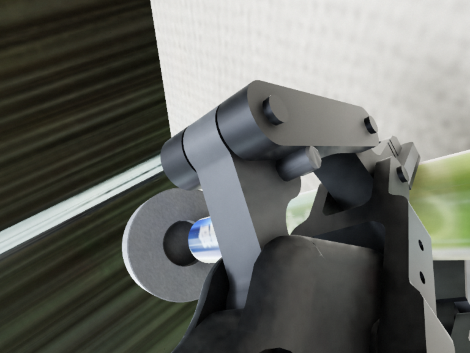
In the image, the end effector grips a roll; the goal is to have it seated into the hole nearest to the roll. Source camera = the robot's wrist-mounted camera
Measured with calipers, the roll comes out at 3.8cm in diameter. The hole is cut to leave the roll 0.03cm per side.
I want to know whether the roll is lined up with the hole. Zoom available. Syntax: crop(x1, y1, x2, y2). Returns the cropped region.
crop(130, 170, 260, 300)
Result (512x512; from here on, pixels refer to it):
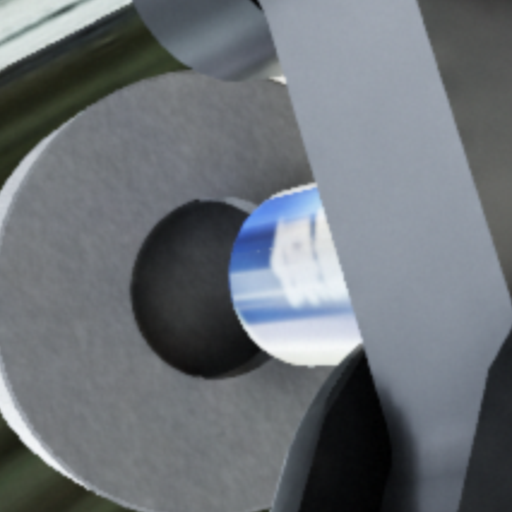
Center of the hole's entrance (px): [219, 286]
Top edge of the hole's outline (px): [216, 196]
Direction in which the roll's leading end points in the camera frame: [-0.53, 0.22, 0.82]
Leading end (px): [306, 275]
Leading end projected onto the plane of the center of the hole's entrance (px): [298, 276]
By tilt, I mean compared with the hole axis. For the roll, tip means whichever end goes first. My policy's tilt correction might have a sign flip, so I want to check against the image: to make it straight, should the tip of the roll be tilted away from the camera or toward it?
The tip should be tilted away from the camera.
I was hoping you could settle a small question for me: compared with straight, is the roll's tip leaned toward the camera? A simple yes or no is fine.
Yes
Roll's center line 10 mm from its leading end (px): [327, 272]
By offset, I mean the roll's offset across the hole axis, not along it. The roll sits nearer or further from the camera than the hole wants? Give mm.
Further, 18.0 mm.
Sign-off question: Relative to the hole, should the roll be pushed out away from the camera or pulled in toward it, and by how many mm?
In toward the camera, 18.0 mm
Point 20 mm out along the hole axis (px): [248, 284]
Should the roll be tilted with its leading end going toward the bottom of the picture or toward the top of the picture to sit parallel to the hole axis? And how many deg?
Up, 1.7°
